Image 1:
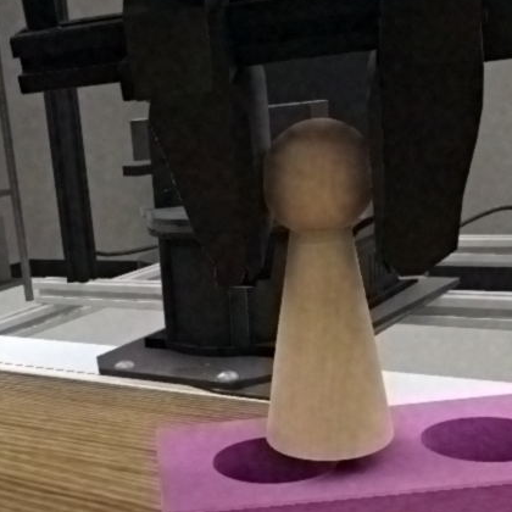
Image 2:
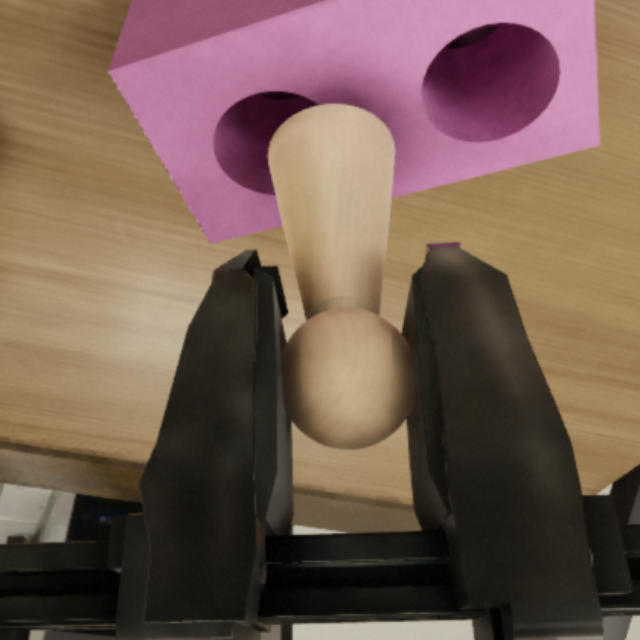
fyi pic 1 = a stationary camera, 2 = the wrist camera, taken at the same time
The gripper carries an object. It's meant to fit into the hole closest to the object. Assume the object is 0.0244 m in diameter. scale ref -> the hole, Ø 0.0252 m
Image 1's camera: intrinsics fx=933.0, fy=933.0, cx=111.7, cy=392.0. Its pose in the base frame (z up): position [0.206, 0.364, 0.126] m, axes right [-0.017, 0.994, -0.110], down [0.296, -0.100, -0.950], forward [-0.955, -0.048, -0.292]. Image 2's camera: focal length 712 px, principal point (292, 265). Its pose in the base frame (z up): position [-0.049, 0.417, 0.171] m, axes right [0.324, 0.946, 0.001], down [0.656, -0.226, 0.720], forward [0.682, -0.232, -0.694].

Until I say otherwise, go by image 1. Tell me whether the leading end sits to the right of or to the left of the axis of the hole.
right
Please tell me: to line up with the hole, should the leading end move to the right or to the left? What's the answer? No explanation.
left
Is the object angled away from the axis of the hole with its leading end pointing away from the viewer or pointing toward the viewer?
away
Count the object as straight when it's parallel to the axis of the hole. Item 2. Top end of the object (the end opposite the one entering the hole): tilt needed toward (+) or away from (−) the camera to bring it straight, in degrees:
-3°
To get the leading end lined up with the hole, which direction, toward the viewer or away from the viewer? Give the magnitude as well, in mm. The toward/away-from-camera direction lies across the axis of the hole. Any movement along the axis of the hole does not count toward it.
away, 1 mm
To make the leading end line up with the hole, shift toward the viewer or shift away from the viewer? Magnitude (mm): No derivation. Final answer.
away, 1 mm
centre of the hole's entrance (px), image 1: (275, 458)
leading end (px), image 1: (329, 435)
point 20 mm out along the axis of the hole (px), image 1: (269, 363)
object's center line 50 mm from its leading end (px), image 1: (318, 178)
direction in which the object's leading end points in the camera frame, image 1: [0.12, 0.93, 0.34]
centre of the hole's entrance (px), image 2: (276, 146)
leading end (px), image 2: (331, 155)
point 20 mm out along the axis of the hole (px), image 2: (275, 213)
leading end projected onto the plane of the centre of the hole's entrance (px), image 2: (330, 140)
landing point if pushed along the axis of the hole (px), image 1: (330, 457)
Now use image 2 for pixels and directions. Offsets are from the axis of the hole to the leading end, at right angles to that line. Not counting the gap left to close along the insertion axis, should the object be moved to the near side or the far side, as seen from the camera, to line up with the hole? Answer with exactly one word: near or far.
far
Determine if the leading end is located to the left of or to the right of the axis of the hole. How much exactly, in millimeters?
right, 11 mm
